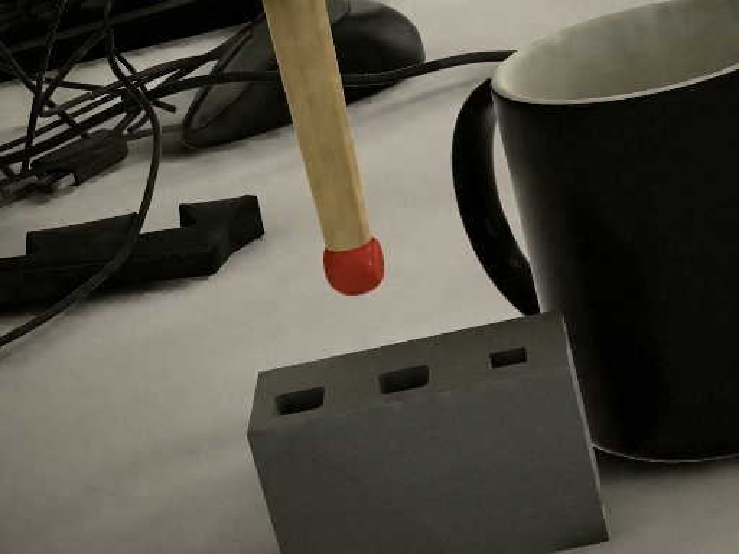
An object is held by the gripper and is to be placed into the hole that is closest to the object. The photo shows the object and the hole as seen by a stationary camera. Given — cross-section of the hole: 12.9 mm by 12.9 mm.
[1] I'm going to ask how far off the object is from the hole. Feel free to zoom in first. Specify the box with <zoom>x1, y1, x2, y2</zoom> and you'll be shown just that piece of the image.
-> <zoom>230, 60, 610, 440</zoom>
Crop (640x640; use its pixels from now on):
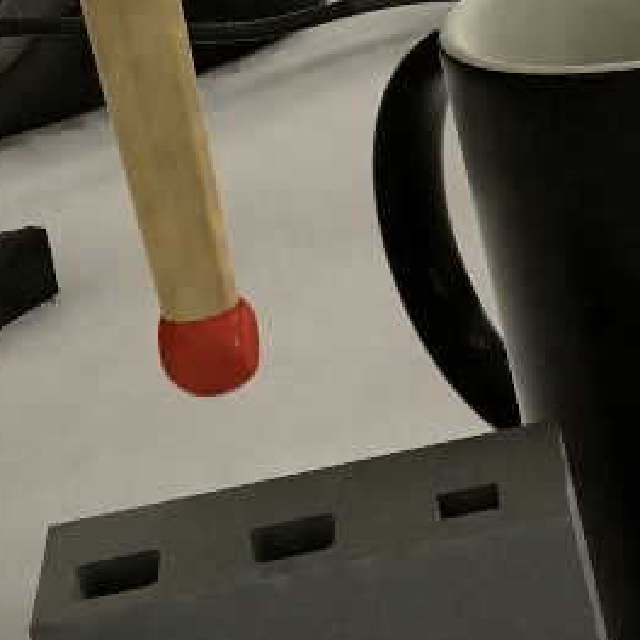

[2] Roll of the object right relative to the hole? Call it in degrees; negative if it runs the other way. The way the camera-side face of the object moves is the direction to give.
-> -11

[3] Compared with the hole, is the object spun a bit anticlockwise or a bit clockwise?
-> clockwise

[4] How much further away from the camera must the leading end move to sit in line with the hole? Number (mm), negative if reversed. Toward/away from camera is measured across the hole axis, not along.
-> 6.4

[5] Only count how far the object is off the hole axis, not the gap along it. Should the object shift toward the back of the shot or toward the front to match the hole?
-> Toward the back

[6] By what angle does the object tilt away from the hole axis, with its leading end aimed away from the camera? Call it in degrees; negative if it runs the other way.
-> 3

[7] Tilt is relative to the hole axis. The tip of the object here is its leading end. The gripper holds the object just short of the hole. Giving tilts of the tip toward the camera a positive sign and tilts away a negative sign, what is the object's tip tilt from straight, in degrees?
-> -3°

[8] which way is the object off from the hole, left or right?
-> left

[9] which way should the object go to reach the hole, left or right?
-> right

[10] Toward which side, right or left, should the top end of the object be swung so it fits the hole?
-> left

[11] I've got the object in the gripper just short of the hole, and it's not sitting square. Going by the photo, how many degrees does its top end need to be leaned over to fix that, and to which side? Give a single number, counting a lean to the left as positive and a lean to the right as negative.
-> 2°
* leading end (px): (218, 384)
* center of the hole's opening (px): (290, 538)
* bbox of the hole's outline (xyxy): [245, 511, 334, 566]
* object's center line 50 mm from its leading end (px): (141, 48)
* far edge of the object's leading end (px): (215, 369)
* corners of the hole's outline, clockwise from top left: (248, 529), (334, 511), (334, 547), (245, 566)
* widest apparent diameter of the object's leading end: 84 px
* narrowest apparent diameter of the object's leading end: 33 px
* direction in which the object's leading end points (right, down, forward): [0.20, 0.90, 0.39]
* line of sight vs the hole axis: 67 degrees
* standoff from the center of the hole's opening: 27.8 mm
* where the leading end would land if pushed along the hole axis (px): (265, 563)
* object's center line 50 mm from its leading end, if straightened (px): (130, 45)
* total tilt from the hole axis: 3 degrees
